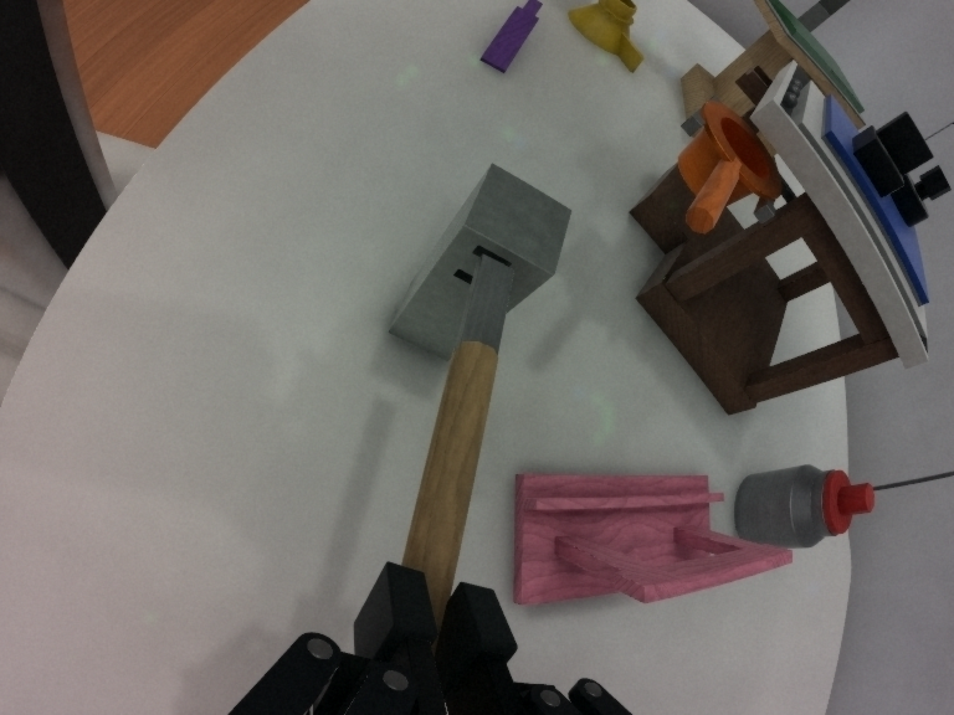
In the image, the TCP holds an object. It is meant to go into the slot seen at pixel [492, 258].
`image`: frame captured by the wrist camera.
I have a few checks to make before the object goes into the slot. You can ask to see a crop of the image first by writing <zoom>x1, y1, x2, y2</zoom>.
<zoom>400, 200, 610, 410</zoom>
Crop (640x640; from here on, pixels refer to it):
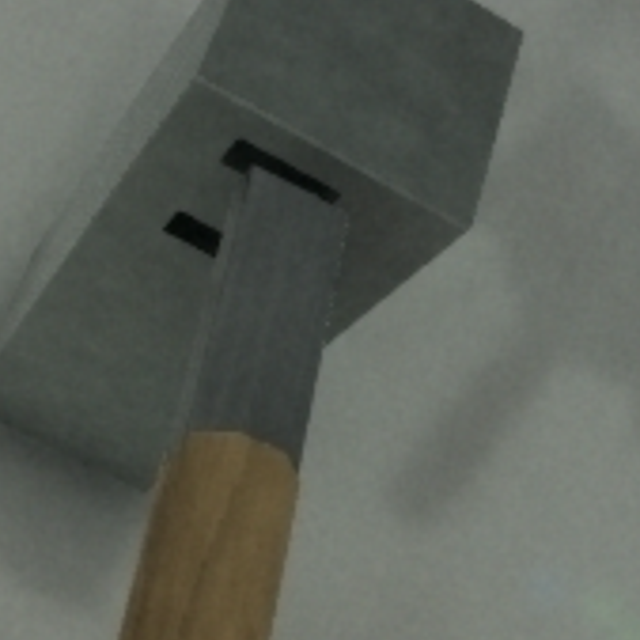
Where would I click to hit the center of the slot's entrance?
(280, 177)
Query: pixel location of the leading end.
(292, 197)
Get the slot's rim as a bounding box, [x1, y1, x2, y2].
[218, 136, 343, 217]
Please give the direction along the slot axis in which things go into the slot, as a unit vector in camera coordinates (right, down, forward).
[0.30, -0.86, 0.42]
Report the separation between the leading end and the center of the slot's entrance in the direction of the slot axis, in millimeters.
7 mm
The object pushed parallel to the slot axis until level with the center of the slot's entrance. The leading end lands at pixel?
(313, 140)
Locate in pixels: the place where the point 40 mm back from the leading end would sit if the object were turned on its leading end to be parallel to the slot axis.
(145, 603)
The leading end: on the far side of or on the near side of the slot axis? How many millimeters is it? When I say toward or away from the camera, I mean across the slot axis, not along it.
Near side, 7 mm
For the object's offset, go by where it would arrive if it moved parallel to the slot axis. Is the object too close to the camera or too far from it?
Too close
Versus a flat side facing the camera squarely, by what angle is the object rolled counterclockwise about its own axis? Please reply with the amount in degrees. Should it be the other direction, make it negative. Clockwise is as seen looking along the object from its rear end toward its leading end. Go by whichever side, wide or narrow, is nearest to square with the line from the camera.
-22
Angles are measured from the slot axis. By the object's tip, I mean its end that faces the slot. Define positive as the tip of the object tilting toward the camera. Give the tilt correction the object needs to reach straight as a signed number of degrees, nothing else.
5
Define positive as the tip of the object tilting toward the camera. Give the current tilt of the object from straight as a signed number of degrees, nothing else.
-5
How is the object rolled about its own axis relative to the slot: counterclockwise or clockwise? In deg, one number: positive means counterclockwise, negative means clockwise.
-3
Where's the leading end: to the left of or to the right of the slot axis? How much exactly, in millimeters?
Right, 2 mm
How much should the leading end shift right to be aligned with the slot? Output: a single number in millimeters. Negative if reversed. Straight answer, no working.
-2
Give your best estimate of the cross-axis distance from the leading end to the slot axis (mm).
7 mm
